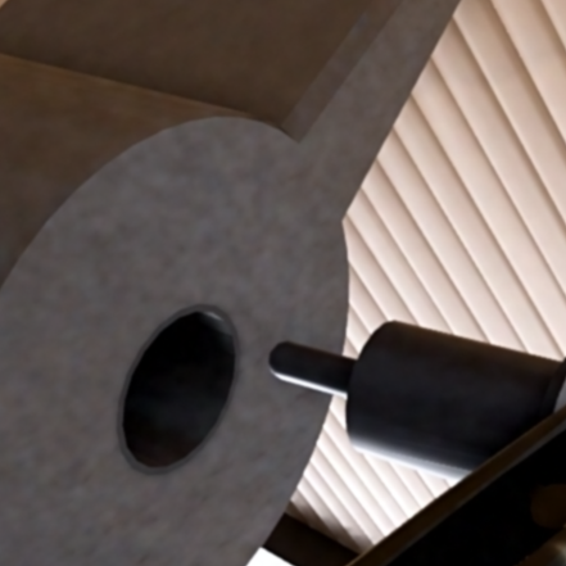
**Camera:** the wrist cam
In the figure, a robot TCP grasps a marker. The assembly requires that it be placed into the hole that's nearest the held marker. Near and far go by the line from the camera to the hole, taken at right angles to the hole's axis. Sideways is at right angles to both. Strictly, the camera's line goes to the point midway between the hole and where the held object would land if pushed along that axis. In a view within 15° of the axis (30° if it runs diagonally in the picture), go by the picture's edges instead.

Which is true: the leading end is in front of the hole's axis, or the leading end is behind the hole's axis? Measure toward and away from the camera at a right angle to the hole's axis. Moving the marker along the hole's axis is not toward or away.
in front
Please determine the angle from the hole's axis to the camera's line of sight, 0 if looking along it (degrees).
52°
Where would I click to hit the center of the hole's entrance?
(181, 388)
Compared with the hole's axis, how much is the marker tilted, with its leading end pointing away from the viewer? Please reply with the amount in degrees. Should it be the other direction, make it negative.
-2
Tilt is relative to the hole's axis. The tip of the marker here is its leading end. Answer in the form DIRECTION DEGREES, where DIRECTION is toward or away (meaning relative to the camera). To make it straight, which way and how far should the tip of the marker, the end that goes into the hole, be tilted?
away 2
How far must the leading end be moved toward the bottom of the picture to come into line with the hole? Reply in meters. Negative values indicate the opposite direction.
+0.0046
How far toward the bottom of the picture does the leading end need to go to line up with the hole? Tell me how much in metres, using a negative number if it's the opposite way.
+0.0046
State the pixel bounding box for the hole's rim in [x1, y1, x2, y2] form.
[123, 311, 234, 466]
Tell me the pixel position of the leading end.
(271, 355)
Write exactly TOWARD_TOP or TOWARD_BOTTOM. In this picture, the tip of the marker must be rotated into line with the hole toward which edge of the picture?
TOWARD_TOP
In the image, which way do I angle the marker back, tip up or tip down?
Tip up
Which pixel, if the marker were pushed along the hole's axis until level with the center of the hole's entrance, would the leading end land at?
(173, 319)
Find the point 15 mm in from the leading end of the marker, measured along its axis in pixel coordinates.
(449, 404)
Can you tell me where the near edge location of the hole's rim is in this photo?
(133, 371)
